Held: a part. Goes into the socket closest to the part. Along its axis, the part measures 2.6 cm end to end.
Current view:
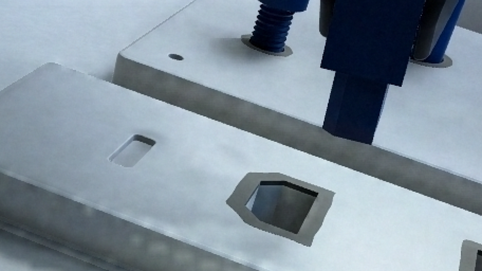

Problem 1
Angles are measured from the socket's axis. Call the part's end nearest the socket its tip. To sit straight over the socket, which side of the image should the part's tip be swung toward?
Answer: Left

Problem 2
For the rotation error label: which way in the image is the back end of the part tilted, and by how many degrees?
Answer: Left, 5°
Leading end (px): (352, 121)
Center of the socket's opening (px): (281, 203)
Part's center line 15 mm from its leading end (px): (376, 28)
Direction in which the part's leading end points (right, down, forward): [-0.15, 0.84, 0.52]
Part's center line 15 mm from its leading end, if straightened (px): (385, 30)
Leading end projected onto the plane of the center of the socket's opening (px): (319, 214)
